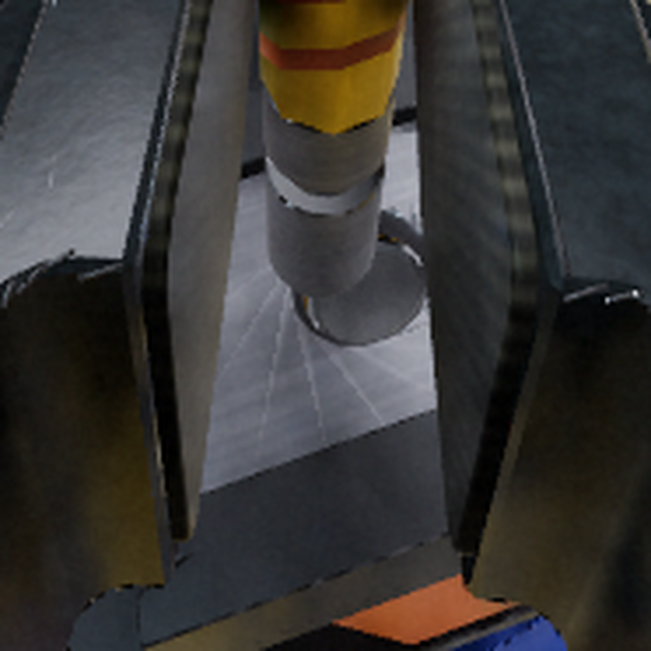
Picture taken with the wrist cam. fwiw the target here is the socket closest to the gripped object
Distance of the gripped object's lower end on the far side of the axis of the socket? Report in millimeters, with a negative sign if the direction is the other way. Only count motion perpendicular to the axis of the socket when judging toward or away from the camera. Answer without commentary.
-0.8
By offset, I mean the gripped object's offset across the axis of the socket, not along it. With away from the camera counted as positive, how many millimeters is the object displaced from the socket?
-0.8 mm
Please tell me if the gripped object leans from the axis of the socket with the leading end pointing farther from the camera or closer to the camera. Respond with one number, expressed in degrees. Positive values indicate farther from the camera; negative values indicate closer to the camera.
8
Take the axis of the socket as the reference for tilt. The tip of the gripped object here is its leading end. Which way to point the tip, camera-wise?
Toward the camera.
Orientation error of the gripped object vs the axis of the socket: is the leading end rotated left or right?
left
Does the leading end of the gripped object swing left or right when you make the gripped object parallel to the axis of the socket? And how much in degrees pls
right, 11 deg
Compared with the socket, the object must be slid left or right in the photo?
Right
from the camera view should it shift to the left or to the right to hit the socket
to the right
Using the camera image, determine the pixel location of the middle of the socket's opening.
(359, 274)
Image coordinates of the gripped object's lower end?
(320, 255)
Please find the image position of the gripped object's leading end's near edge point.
(335, 301)
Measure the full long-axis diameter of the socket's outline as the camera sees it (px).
139 px
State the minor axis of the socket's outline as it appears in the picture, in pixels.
124 px
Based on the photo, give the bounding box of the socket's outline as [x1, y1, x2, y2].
[293, 212, 427, 341]
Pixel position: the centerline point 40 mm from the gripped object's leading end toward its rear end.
(331, 38)
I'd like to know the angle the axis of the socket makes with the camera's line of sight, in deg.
30 deg
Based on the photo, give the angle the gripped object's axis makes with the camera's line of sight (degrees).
26 deg
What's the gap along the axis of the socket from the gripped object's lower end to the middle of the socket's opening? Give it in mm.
8.2 mm
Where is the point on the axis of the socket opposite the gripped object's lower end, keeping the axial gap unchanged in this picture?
(346, 237)
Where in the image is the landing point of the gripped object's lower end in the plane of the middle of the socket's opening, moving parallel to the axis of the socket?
(334, 291)
